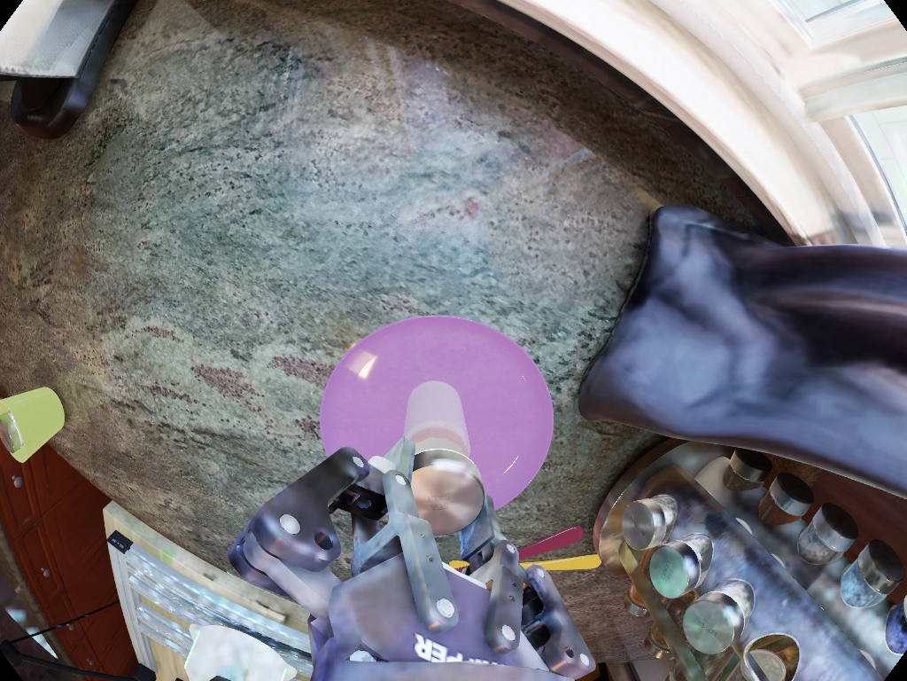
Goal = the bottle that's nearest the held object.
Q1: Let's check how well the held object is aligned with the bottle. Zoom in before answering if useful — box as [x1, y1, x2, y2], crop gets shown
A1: [390, 380, 540, 530]
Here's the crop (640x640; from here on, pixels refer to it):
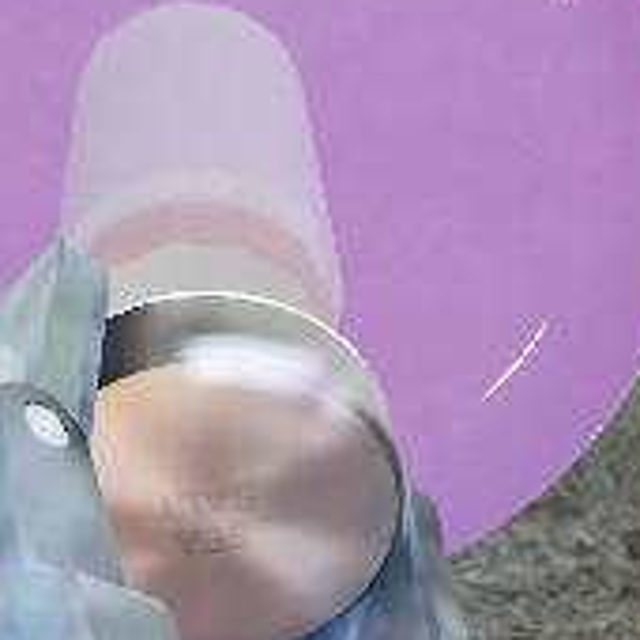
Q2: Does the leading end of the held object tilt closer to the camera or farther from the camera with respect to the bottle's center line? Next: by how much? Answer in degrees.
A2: Farther, 1.4°
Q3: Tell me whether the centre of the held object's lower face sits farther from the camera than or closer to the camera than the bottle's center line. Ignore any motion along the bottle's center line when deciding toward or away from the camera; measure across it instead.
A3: Closer
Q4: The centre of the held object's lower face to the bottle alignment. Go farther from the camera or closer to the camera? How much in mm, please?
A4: Farther, 6 mm
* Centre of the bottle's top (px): (198, 354)
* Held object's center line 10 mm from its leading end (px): (208, 500)
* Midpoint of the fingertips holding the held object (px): (202, 413)
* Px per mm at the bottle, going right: 7.2
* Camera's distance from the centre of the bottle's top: 22.6 cm
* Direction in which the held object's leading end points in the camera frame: [-0.08, -0.21, 0.97]
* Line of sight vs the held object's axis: 34.2°
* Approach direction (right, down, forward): [-0.06, -0.23, 0.97]
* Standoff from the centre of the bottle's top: 32 mm
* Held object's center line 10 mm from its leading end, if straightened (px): (206, 501)
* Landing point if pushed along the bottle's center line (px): (199, 316)
